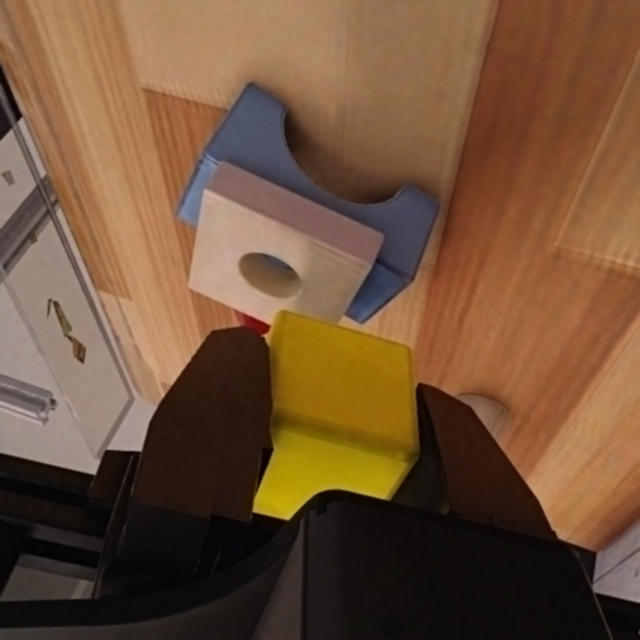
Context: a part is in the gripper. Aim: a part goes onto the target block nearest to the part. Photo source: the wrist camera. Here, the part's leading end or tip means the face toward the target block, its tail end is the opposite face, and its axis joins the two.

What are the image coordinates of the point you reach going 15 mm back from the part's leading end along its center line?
(296, 475)
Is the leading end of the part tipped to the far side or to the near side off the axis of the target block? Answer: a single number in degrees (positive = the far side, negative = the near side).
20
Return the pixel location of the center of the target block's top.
(269, 278)
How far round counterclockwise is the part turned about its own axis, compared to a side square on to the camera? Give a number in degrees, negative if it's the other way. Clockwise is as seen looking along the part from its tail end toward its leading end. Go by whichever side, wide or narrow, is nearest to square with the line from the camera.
-14
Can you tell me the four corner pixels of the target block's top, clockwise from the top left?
(201, 186), (373, 266), (324, 351), (185, 288)
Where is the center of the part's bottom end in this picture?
(301, 421)
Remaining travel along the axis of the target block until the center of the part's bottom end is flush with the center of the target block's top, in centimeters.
3.4 cm
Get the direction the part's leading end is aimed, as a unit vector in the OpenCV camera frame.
[0.05, -0.63, 0.77]
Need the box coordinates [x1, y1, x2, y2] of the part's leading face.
[208, 303, 414, 511]
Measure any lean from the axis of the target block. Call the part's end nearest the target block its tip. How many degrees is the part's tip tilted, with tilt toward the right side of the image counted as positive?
-11°
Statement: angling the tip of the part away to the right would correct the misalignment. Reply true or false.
true
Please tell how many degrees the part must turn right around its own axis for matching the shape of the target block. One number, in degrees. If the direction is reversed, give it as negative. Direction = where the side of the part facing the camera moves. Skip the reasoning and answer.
0
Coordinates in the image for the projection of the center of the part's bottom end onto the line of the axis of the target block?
(212, 390)
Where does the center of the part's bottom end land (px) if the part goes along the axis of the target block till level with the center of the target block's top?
(350, 303)
